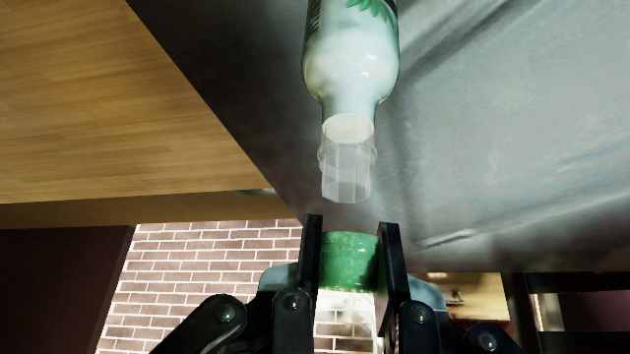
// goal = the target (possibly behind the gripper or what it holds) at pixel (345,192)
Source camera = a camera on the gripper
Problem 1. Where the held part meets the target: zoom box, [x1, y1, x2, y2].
[220, 140, 420, 340]
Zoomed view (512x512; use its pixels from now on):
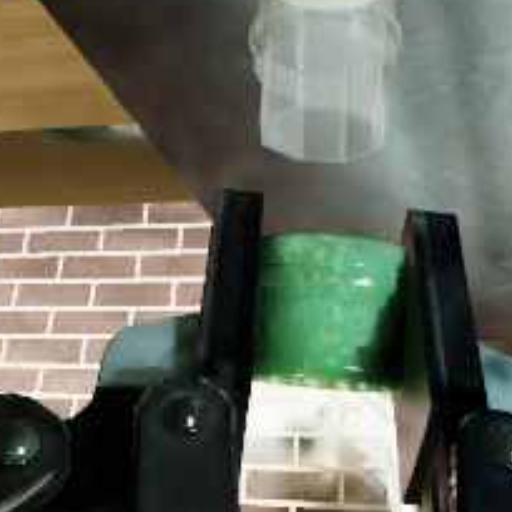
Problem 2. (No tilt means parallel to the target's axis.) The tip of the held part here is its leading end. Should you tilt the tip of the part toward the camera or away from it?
away
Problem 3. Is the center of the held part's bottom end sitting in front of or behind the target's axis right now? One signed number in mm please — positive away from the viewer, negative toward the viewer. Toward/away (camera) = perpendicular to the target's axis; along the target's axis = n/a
2
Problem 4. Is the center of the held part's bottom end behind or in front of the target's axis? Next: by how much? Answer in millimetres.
behind, 2 mm
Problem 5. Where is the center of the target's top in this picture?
(321, 135)
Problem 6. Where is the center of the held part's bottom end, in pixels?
(328, 250)
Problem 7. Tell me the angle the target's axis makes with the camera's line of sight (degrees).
63°
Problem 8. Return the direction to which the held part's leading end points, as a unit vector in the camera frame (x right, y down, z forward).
[0.08, -0.94, 0.32]
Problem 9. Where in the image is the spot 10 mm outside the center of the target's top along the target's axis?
(319, 193)
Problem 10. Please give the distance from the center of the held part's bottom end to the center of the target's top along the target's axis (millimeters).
18 mm
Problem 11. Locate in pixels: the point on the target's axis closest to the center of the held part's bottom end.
(317, 244)
